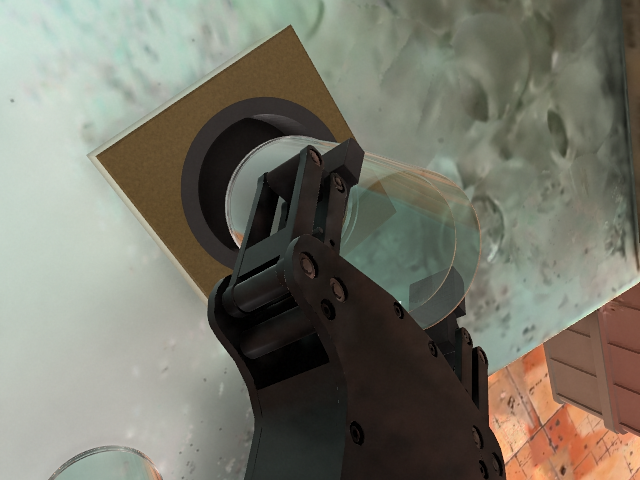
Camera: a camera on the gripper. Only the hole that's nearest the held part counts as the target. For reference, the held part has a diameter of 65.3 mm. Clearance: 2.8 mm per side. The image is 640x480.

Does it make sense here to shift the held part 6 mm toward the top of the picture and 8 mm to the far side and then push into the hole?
Not yet. That move goes the wrong way. Swing the held part's tail end 4° toward the top of the picture and 4° to the far side, pivoting on its leading end. Shift the held part 6 mm toward the top of the picture and 8 mm to the near side. Then guide it straight in.
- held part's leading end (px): (290, 204)
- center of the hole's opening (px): (270, 188)
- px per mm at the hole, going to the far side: 1.9
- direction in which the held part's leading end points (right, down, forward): [-0.38, -0.20, 0.90]
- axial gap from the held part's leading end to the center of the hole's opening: 11 mm
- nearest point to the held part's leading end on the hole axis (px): (278, 189)
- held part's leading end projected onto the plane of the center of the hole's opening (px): (282, 202)
